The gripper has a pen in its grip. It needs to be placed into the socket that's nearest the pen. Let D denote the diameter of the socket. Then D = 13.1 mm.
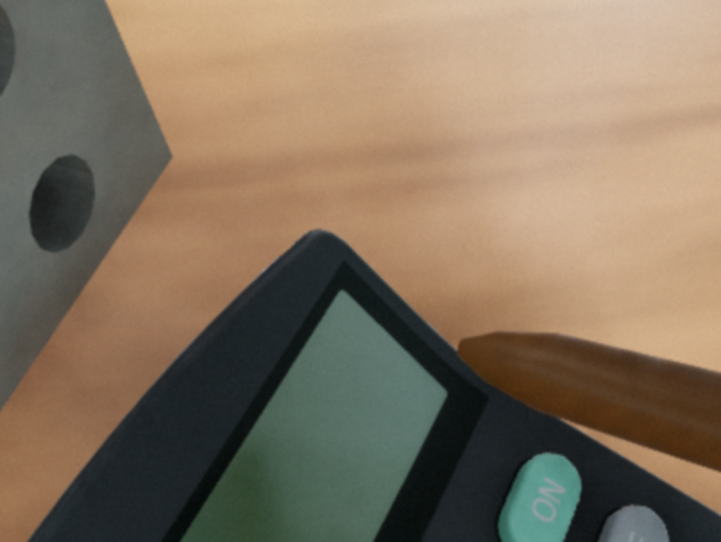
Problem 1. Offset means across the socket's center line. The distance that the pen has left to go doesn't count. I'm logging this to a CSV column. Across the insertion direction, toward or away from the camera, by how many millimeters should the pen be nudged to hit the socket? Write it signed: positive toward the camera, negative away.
3.9
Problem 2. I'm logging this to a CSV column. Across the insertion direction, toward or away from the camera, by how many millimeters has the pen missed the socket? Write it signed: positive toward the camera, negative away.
-3.9
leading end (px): (460, 346)
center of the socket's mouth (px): (63, 204)
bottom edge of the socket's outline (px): (48, 252)
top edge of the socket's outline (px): (77, 155)
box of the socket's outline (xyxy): [29, 154, 94, 251]
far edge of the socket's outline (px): (91, 213)
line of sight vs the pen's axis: 76.0 degrees
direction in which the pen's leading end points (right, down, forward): [-0.89, -0.27, 0.37]
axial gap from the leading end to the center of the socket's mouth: 0.0547 m
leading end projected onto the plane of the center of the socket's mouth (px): (75, 227)
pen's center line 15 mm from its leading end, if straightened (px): (589, 387)
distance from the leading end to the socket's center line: 0.0046 m
